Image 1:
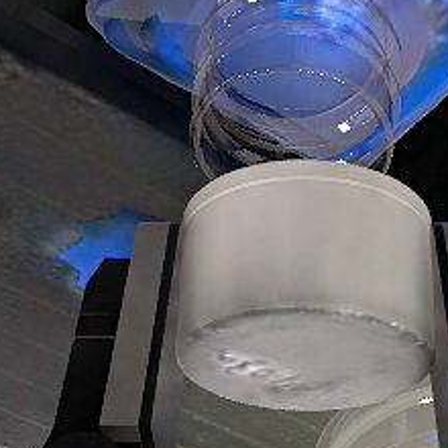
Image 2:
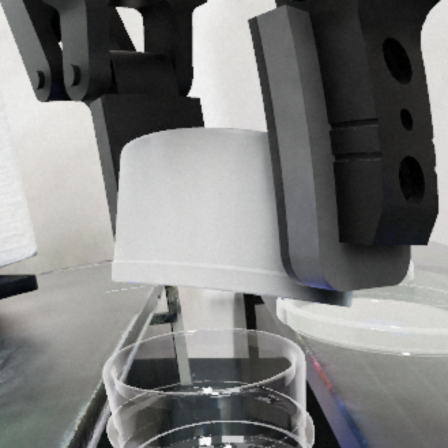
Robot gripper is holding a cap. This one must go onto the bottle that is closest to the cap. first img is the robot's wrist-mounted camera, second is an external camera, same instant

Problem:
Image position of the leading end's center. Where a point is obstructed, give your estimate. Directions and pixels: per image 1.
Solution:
[306, 228]
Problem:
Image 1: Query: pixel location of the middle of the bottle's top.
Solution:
[290, 148]
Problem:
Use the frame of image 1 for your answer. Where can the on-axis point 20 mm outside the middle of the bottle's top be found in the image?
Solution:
[286, 236]
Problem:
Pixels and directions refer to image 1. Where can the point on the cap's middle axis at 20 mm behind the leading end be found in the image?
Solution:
[304, 344]
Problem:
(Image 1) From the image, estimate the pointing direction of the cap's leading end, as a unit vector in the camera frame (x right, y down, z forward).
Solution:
[0.02, -0.78, 0.63]
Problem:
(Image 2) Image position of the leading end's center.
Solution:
[231, 289]
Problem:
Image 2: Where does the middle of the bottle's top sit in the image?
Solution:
[202, 353]
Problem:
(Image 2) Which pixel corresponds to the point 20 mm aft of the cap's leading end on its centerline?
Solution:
[238, 177]
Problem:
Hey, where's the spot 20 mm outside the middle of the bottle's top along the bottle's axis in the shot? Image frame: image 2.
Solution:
[185, 232]
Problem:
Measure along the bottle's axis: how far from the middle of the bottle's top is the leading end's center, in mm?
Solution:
8.8 mm
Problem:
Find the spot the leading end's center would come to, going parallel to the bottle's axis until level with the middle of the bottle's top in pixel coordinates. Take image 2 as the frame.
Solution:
[237, 336]
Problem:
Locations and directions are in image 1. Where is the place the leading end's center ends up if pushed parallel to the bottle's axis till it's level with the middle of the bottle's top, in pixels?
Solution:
[307, 191]
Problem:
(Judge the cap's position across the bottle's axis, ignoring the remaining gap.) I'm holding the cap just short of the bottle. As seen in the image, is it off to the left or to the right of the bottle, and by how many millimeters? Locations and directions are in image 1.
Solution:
To the right, 3.1 mm
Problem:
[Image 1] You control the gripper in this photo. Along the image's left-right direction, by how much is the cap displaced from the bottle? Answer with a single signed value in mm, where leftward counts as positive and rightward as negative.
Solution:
-3.1 mm
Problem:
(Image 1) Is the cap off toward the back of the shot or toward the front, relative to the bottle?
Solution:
Toward the back
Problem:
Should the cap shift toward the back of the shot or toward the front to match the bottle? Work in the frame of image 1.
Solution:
Toward the front
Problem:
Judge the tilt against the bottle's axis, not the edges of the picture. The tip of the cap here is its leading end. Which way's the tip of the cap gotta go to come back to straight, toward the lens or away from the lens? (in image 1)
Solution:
Away
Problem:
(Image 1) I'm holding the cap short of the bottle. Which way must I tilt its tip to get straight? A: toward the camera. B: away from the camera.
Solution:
B
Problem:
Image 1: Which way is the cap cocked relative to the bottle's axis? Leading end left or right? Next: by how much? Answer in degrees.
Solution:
left, 0.6°
